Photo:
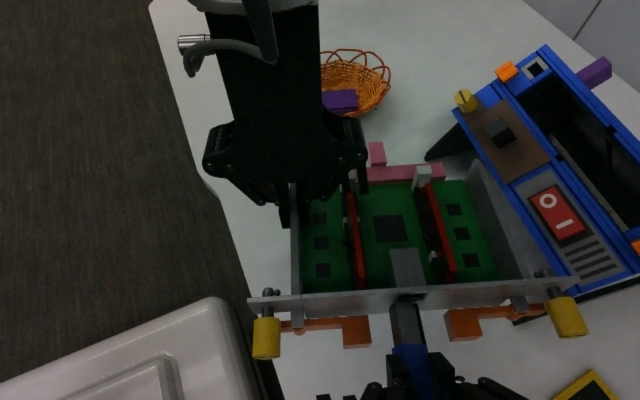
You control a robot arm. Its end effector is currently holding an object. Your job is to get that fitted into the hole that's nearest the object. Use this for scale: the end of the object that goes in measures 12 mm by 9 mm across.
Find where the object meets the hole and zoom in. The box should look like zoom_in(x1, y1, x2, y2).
zoom_in(330, 270, 460, 400)
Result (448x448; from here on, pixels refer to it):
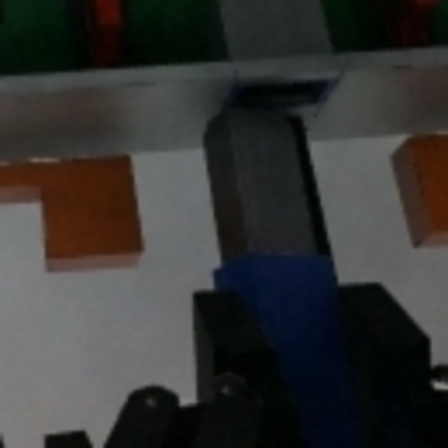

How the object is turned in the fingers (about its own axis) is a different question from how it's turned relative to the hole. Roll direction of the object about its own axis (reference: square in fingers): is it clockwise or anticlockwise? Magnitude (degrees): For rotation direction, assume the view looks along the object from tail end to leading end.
Clockwise, 21°

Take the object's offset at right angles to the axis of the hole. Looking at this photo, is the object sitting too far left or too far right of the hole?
It's sitting too far left.

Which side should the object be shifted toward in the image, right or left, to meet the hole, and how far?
Right, 6.3 mm

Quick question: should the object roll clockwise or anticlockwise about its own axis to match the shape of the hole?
Anticlockwise

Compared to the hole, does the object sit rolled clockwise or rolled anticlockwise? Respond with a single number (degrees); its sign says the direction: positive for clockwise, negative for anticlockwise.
21

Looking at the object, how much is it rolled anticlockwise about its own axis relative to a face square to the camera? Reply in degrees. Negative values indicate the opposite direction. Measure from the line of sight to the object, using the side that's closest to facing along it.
-33

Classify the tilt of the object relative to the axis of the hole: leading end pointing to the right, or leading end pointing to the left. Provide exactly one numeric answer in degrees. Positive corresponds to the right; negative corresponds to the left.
1
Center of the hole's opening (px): (279, 95)
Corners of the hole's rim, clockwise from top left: (244, 87), (325, 82), (312, 103), (235, 107)
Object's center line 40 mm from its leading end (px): (291, 386)
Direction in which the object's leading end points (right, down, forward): [-0.04, -0.82, 0.58]
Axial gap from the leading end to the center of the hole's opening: 2.6 mm
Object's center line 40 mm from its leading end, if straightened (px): (294, 386)
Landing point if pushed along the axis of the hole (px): (241, 100)
